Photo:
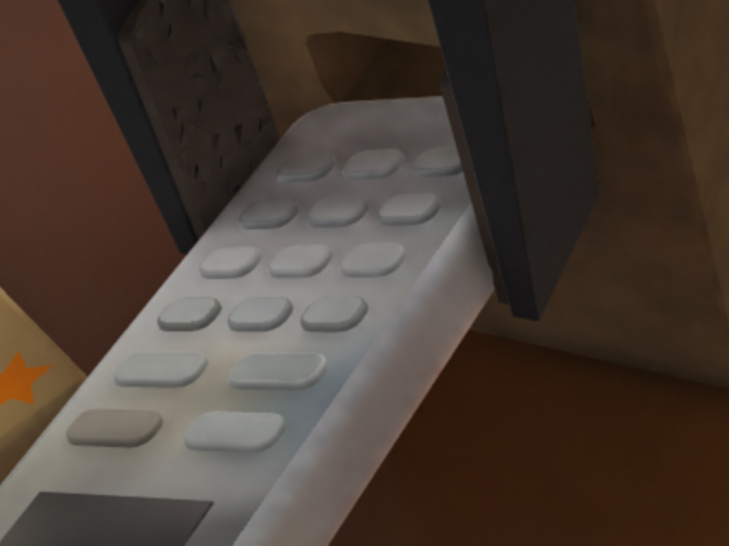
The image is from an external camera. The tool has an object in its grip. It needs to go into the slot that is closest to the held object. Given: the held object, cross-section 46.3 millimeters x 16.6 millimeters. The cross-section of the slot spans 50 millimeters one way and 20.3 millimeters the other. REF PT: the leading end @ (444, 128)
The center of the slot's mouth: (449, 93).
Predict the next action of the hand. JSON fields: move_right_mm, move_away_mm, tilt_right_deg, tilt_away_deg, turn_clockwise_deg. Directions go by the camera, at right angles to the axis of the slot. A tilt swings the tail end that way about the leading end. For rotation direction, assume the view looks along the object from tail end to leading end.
{"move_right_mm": -2.2, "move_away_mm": -3.6, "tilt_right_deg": 2, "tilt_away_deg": 13, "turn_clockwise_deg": 9}

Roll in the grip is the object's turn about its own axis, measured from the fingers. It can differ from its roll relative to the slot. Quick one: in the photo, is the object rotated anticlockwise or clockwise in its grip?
It's rotated anticlockwise in its grip.

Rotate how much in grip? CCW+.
-12°

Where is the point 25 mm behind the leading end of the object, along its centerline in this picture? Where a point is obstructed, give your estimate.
(378, 217)

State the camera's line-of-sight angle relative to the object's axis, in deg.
42°

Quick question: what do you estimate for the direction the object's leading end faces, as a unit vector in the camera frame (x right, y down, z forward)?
[0.44, -0.56, 0.70]

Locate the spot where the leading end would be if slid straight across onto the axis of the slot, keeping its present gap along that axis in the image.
(439, 108)

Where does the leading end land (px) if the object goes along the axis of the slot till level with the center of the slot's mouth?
(453, 113)

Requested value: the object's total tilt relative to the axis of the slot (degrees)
13°
